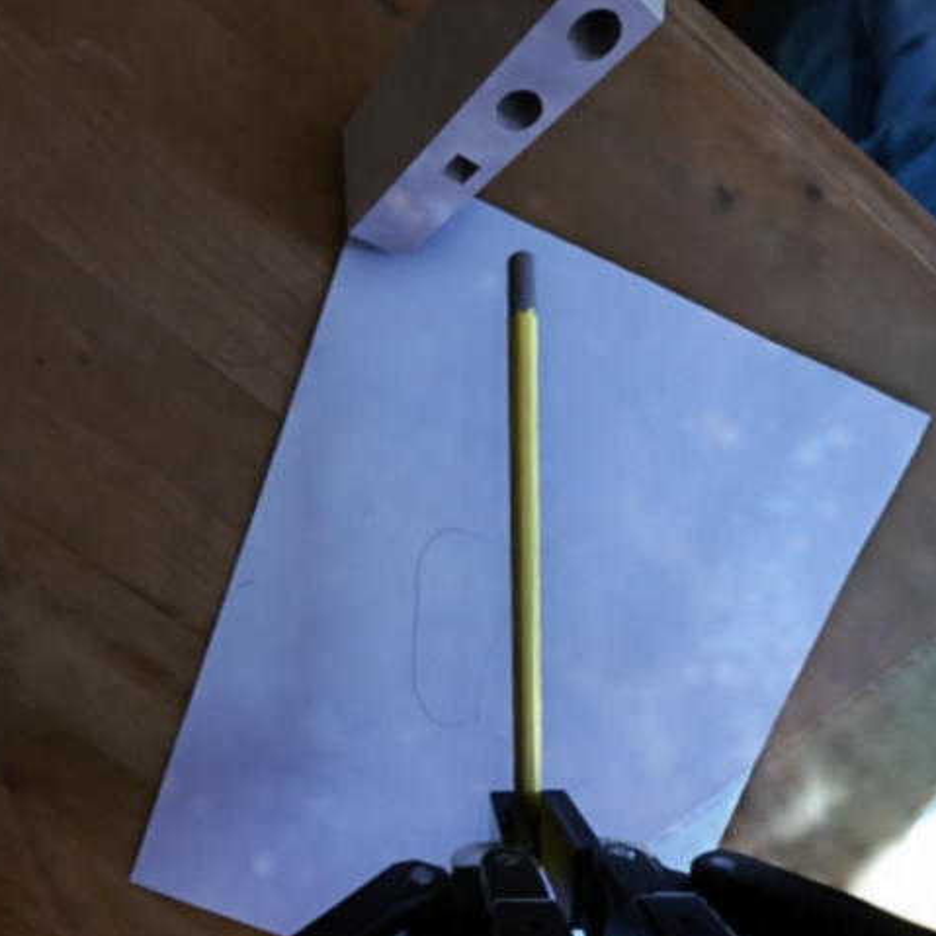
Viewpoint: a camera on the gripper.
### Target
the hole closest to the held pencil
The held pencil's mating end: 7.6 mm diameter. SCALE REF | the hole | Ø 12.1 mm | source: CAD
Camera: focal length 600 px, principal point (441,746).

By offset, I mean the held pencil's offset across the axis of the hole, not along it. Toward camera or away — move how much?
2.7 mm away from the camera.
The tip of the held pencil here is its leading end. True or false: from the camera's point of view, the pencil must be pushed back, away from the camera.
True
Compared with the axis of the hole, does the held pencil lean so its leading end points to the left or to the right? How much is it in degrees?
0°
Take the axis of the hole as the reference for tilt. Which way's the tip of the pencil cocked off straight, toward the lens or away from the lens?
Away
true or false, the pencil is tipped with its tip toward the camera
false
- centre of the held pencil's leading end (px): (521,259)
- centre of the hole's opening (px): (518,111)
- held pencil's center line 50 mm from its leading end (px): (523,458)
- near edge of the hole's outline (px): (518,89)
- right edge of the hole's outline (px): (543,107)
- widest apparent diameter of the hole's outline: 49 px
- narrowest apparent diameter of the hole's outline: 40 px
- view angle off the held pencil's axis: 56°
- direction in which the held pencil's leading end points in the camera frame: [-0.02, -1.00, -0.08]
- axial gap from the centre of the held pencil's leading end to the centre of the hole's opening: 34.8 mm
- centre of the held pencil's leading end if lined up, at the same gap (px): (520,265)
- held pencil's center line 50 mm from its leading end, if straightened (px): (522,464)
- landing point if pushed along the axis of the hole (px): (519,101)
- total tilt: 5°
